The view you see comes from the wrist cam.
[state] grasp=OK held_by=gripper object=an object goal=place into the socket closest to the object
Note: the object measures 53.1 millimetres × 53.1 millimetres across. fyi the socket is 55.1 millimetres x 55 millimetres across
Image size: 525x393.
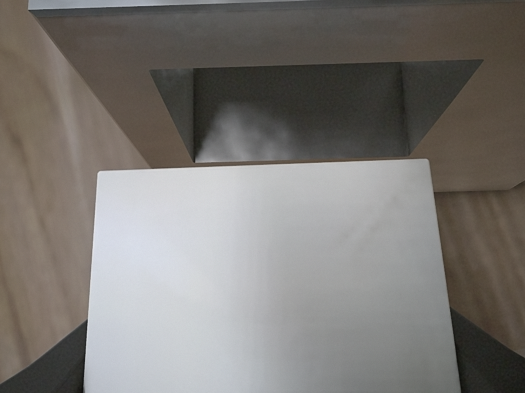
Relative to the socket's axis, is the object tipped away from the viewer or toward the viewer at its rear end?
toward
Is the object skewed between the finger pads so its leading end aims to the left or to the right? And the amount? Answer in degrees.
0 degrees
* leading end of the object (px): [265, 214]
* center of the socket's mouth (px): [306, 122]
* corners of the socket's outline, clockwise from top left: [148, 69], [485, 59], [409, 156], [193, 162]
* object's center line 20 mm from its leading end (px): [268, 313]
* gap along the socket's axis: 19.3 mm
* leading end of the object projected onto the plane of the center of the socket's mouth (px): [262, 123]
